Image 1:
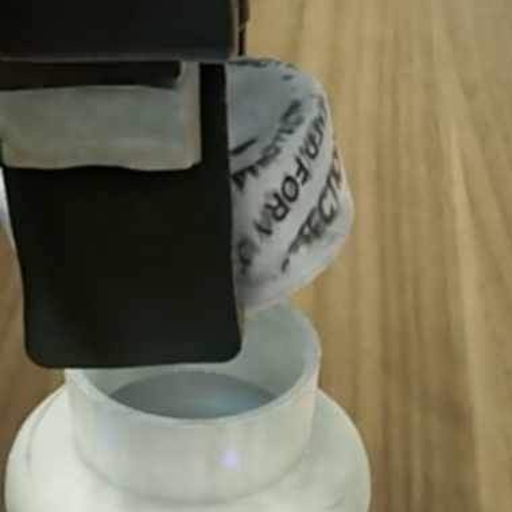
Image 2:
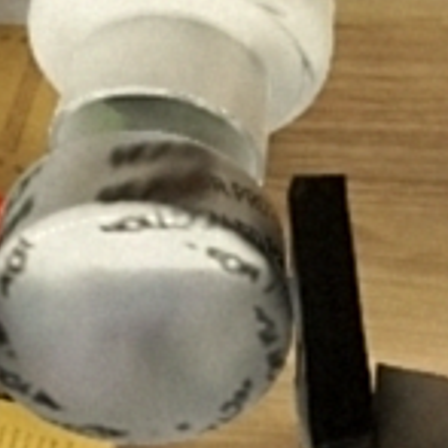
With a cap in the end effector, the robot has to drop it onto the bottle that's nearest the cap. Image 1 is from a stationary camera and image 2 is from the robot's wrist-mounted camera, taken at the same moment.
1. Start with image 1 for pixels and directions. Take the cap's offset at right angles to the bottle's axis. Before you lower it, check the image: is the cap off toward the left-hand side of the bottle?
No

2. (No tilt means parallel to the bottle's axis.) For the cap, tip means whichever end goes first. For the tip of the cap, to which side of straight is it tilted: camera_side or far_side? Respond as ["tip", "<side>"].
["tip", "camera_side"]

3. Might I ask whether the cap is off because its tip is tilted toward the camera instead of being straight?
Yes

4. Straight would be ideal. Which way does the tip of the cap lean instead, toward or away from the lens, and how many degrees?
Toward the lens, 8.3°

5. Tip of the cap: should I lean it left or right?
Left.

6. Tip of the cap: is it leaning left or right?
Right.

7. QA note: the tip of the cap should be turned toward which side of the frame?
Left
